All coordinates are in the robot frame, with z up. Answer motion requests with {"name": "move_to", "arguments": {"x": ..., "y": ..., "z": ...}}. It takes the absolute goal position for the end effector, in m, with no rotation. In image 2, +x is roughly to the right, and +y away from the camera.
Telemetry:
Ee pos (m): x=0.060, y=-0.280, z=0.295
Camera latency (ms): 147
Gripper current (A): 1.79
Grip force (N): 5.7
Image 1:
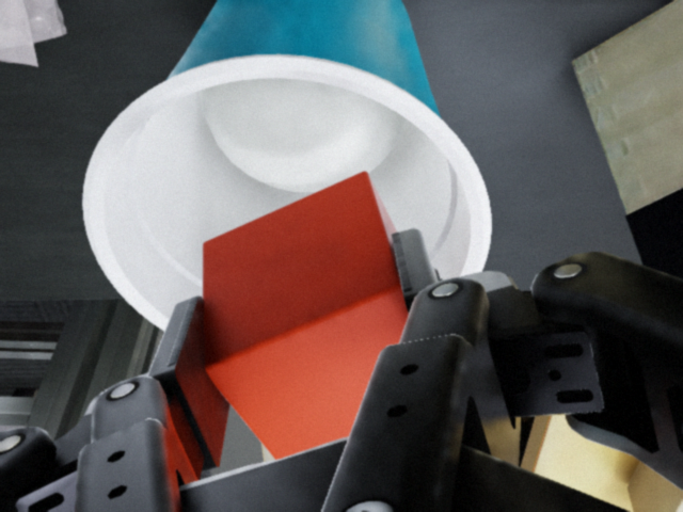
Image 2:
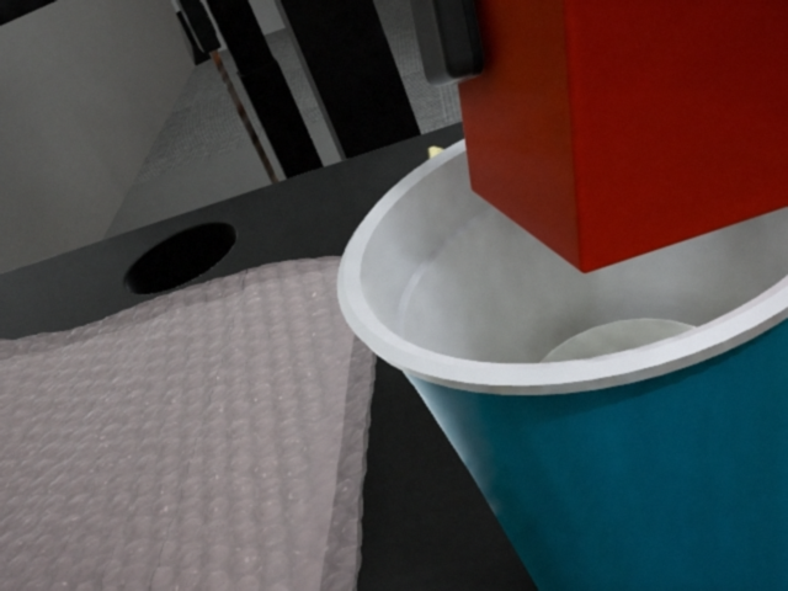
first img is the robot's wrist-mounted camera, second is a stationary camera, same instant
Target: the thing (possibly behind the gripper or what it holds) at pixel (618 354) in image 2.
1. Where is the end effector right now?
x=0.060, y=-0.280, z=0.295
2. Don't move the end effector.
{"name": "move_to", "arguments": {"x": 0.060, "y": -0.280, "z": 0.295}}
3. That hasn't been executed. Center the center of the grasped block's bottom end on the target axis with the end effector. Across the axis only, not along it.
{"name": "move_to", "arguments": {"x": 0.052, "y": -0.272, "z": 0.295}}
